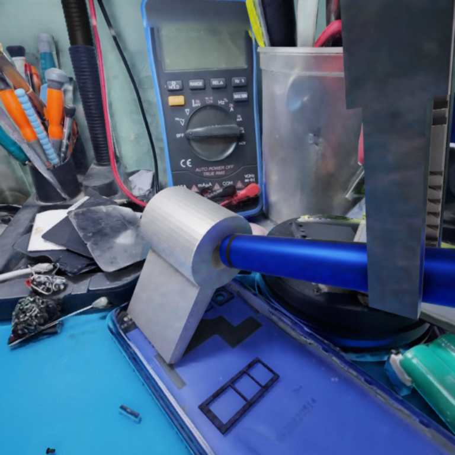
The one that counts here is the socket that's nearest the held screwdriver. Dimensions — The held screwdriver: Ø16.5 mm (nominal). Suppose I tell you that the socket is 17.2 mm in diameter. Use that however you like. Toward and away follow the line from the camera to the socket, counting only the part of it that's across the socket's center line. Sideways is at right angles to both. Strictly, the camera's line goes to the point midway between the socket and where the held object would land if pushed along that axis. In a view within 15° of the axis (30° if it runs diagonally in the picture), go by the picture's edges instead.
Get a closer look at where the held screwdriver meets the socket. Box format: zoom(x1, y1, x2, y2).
zoom(180, 180, 350, 350)
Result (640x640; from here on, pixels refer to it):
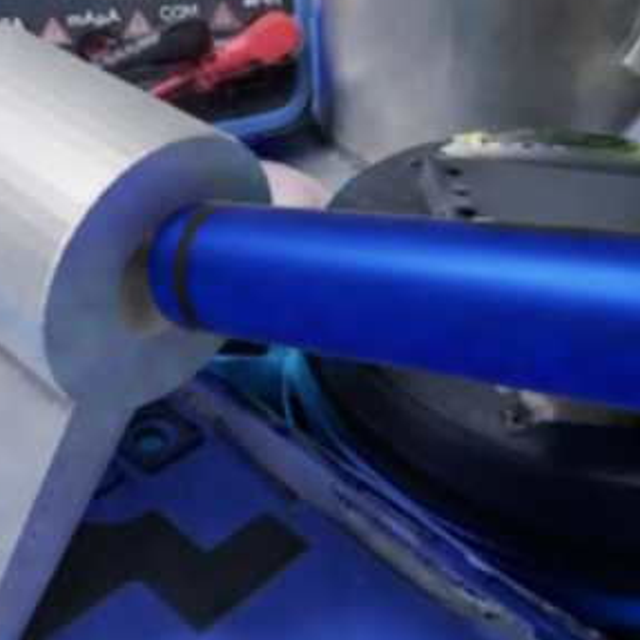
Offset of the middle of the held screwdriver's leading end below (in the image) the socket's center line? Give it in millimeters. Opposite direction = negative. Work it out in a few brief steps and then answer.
Leading end at [185, 263], socket at [167, 277]
Gap along the axis ≈ 2.2 mm
Pushed straight in, it lands at [173, 256]
Its miss has a component of 21.0 px toward the top of the picture
Scale that way ≈ 7.77 px/mm
Offset = 21.0 / 7.77 = 2.7 mm
=> -2.7
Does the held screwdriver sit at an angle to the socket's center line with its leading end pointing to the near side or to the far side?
Far side
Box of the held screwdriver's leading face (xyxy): [139, 201, 227, 326]
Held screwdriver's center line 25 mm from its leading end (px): [345, 283]
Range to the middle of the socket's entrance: 14.7 cm
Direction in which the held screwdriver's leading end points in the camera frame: [-0.71, -0.04, 0.70]
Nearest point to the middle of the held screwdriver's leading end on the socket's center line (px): [178, 285]
